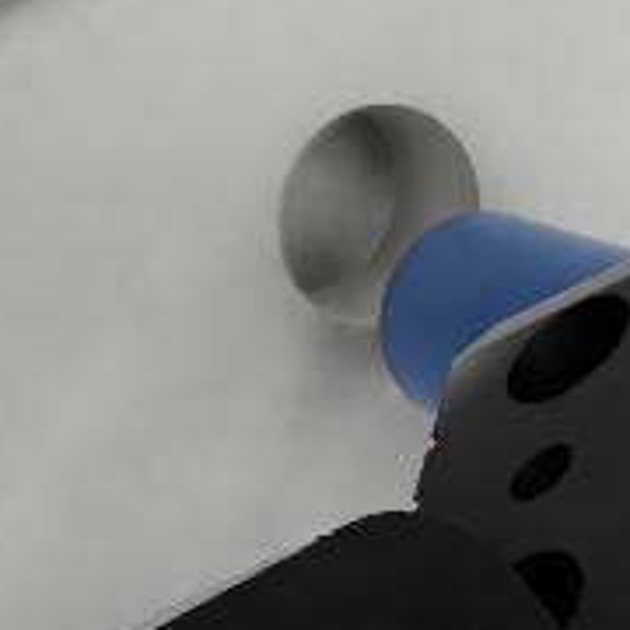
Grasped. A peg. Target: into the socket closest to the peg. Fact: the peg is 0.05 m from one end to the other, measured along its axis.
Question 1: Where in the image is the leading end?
[479, 318]

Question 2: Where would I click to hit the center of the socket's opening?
[383, 217]

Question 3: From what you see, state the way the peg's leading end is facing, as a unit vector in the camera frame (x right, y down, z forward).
[-0.54, -0.22, 0.81]

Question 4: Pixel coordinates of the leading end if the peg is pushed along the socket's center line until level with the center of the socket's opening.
[414, 293]

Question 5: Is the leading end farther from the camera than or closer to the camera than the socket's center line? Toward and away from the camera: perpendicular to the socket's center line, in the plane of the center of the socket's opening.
farther
